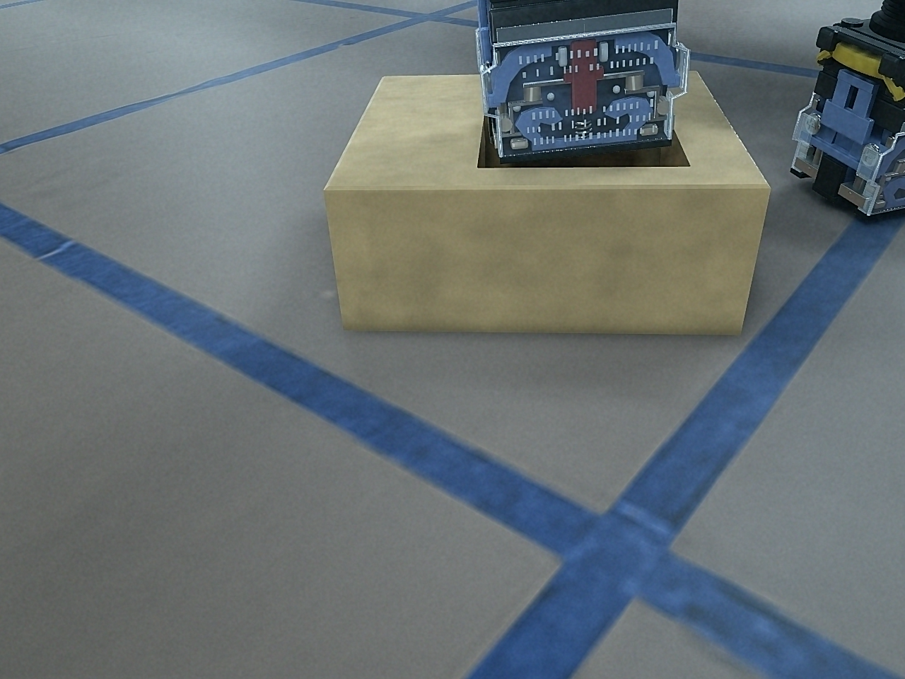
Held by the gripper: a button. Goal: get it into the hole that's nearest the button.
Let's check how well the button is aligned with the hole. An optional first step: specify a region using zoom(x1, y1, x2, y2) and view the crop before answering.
zoom(340, 0, 710, 370)
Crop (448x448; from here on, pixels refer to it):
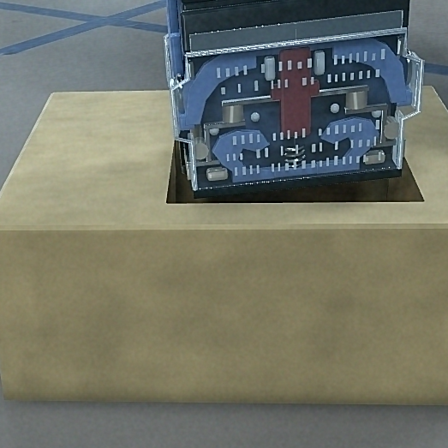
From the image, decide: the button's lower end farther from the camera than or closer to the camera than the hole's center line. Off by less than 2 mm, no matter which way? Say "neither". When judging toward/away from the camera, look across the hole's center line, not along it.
neither
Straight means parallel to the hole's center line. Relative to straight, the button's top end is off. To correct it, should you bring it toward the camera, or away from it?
away
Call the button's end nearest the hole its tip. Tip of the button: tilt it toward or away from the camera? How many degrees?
Toward, 2°
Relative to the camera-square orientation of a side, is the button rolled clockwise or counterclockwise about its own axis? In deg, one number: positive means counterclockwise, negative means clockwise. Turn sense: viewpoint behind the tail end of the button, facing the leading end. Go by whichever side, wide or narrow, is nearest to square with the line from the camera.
7
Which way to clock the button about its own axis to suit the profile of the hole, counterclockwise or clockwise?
Clockwise
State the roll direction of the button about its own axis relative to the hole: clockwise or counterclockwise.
Counterclockwise
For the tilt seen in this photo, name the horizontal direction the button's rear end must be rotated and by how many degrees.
Right, 4°
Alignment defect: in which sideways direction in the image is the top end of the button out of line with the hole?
Left
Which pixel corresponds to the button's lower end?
(284, 154)
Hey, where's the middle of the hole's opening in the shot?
(288, 166)
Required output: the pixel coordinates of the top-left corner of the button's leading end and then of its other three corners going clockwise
(177, 135), (370, 114), (410, 177), (185, 200)
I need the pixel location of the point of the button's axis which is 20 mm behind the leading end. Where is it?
(282, 27)
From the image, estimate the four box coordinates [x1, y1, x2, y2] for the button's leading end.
[177, 114, 410, 200]
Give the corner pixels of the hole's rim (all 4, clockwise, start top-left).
(174, 136), (394, 133), (425, 201), (165, 203)
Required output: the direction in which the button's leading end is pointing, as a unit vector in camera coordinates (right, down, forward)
[0.11, 0.80, 0.59]
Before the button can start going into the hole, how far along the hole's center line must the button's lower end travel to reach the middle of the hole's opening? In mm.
2 mm
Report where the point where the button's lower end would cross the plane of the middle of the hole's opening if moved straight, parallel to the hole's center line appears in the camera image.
(283, 166)
